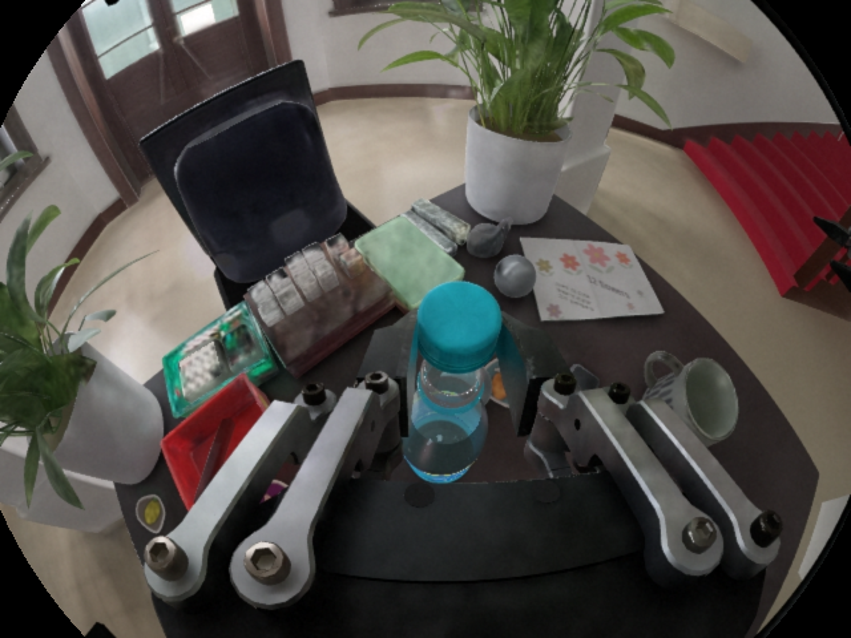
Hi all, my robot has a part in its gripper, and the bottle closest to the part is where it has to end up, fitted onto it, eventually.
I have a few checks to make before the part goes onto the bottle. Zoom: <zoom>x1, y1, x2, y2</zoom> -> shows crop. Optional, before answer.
<zoom>350, 240, 540, 430</zoom>
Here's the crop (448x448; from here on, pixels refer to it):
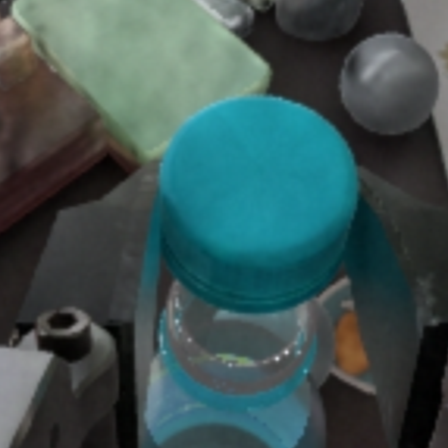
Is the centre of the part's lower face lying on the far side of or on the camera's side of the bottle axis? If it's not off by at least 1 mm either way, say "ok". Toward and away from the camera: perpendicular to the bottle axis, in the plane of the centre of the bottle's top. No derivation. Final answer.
Far side
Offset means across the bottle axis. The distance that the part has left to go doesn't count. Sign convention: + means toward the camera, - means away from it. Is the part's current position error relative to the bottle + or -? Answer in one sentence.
The error is -.
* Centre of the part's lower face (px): (252, 225)
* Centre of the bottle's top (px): (243, 303)
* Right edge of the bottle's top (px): (315, 314)
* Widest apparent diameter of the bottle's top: 143 px
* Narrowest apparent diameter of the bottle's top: 131 px
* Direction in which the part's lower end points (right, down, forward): [0.02, 0.50, 0.86]
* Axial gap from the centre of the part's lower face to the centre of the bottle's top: 7.4 mm
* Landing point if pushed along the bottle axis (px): (249, 245)
